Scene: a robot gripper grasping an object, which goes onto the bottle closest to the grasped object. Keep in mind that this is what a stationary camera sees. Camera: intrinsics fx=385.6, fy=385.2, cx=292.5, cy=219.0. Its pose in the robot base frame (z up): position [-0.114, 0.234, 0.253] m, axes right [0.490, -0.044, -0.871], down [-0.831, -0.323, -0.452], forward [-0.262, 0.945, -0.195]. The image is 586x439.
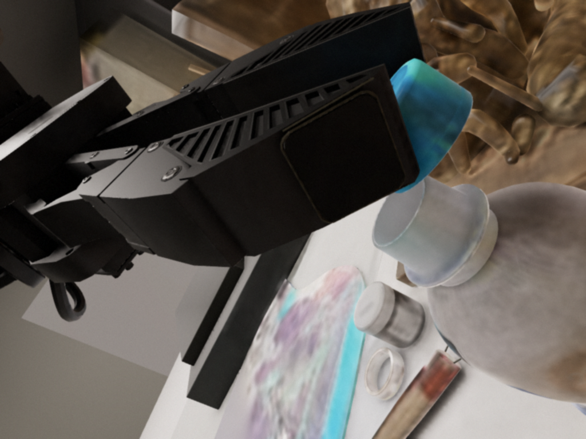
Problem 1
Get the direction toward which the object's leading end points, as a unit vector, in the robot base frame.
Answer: [-0.04, -0.10, -0.99]
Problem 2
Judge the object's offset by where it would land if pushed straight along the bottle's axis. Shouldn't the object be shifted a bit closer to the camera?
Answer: No
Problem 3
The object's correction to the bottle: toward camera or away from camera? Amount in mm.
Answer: Away from camera, 3.5 mm.
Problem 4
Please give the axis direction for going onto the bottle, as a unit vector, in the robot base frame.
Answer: [0.00, 0.00, -1.00]
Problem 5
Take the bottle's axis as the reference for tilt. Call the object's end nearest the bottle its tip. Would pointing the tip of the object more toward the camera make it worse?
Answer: Yes
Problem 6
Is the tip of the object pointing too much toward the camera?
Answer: Yes
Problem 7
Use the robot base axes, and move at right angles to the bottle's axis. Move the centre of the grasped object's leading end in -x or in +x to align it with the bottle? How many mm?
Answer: -x, 19.6 mm
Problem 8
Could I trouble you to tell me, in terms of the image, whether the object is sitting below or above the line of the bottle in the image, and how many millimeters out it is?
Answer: Above, 19.5 mm
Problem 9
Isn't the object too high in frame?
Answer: Yes
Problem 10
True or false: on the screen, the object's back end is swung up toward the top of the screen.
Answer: True
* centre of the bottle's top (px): (397, 210)
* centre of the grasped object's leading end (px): (429, 144)
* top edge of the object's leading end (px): (466, 92)
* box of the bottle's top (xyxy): [371, 171, 427, 249]
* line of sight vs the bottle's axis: 66°
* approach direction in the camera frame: [0.87, 0.45, 0.20]
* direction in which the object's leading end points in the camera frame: [0.85, 0.52, 0.11]
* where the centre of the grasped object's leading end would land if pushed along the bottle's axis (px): (442, 152)
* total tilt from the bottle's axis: 6°
